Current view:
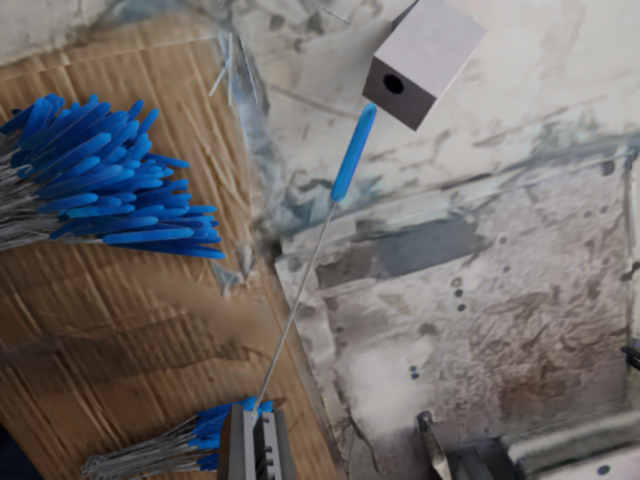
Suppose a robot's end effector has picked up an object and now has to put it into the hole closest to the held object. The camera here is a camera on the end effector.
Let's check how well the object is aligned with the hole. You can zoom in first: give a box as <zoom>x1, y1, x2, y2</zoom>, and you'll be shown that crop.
<zoom>300, 50, 420, 170</zoom>
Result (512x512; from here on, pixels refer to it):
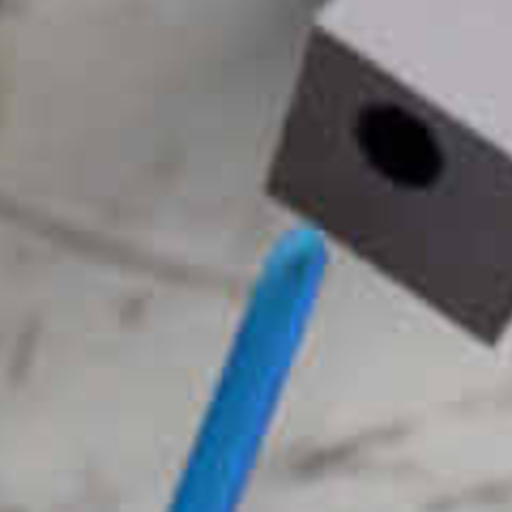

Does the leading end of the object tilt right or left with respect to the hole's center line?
left

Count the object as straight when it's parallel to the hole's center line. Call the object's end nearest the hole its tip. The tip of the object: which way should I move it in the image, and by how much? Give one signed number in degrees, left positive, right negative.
-15.7°

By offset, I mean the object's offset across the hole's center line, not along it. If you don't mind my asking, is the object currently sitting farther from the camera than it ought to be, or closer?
farther

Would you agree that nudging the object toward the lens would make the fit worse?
No

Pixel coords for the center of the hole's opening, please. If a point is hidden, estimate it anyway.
[398, 146]

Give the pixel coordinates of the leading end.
[308, 234]

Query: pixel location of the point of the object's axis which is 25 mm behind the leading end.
[221, 460]

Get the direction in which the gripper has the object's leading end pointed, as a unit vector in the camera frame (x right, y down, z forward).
[0.35, -0.91, 0.22]

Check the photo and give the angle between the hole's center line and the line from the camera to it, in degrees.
52.6°

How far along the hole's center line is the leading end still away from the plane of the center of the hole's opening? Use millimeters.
12.1 mm

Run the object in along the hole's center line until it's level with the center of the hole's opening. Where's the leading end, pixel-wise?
[377, 148]

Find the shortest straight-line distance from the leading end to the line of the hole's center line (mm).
2.7 mm
